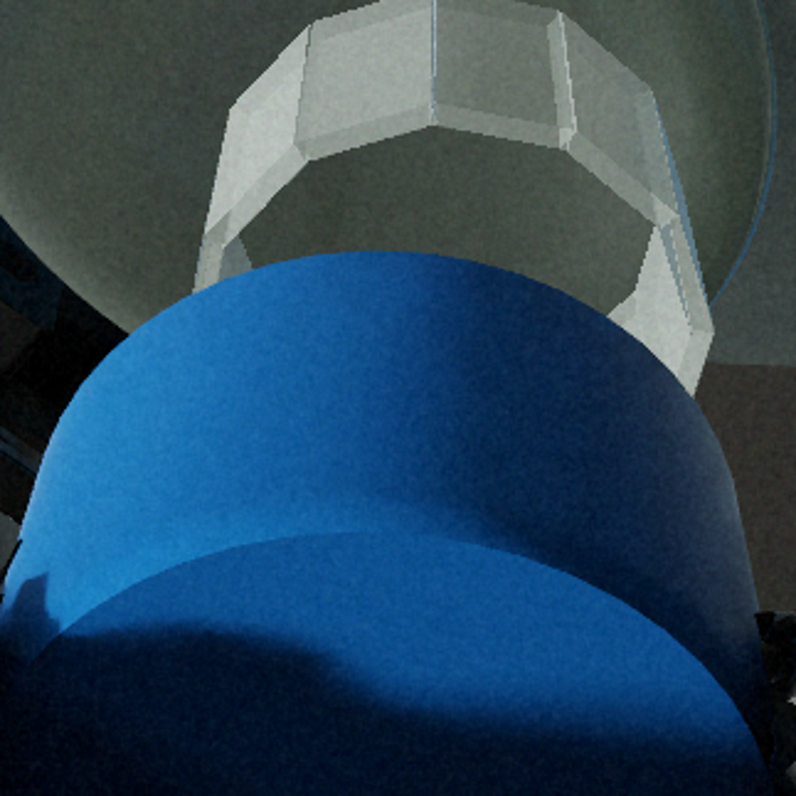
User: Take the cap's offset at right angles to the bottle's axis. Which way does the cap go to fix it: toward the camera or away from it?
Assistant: Toward the camera, 1.9 mm.
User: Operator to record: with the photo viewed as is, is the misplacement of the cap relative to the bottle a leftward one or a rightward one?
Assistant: Leftward
